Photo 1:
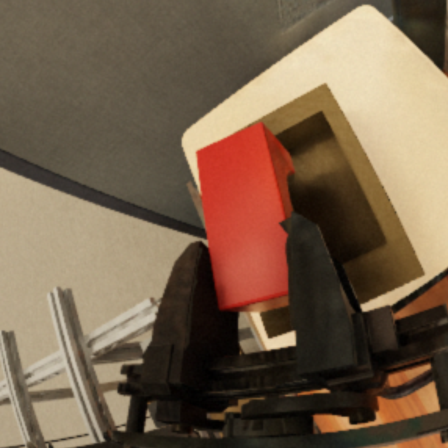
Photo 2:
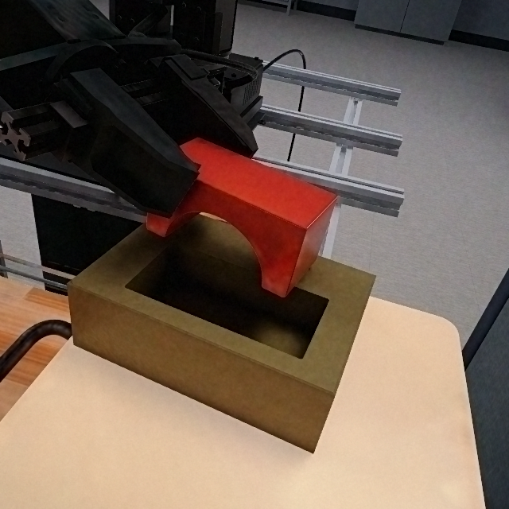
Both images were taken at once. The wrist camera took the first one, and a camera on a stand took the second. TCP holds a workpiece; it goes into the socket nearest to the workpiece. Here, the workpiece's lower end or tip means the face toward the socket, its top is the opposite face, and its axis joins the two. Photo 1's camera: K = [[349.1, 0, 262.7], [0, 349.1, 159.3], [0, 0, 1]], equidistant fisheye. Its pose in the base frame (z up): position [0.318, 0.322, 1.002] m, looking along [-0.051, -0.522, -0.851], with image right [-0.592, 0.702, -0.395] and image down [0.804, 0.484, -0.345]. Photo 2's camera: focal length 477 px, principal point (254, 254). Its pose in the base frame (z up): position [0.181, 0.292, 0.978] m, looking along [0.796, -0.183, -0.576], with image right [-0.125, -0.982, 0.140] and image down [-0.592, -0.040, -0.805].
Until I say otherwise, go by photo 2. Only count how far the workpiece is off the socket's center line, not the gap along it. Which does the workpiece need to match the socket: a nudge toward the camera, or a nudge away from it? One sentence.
It needs a nudge toward the camera.

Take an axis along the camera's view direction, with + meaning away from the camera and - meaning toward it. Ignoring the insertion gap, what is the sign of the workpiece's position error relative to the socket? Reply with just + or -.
+

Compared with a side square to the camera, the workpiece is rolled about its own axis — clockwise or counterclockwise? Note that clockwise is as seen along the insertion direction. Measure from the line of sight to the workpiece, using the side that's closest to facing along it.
clockwise

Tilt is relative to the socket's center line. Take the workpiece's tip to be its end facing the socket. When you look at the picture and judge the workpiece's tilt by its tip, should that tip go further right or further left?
The tip should go further right.

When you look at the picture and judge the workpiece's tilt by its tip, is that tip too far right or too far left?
The tip is too far left.

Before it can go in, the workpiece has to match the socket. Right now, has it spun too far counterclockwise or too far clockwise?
clockwise

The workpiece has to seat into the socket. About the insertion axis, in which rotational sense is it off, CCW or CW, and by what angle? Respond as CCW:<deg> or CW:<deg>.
CW:6
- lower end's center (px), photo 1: (275, 231)
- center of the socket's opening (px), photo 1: (317, 188)
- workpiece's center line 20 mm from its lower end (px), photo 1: (254, 219)
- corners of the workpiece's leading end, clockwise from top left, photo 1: (232, 177), (290, 154), (328, 294), (258, 313)
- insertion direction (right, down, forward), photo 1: [0.40, 0.35, 0.85]
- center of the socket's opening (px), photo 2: (229, 293)
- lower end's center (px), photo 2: (231, 245)
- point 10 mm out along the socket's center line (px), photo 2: (233, 270)
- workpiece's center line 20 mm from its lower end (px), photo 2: (240, 201)
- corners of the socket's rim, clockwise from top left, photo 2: (123, 287), (173, 241), (329, 299), (302, 359)
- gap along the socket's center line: 3.9 mm
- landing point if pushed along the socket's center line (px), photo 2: (230, 253)
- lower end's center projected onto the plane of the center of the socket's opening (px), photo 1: (279, 232)

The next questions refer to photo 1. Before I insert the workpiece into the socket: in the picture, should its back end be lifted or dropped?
Dropped

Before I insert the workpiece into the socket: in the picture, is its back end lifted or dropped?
Lifted
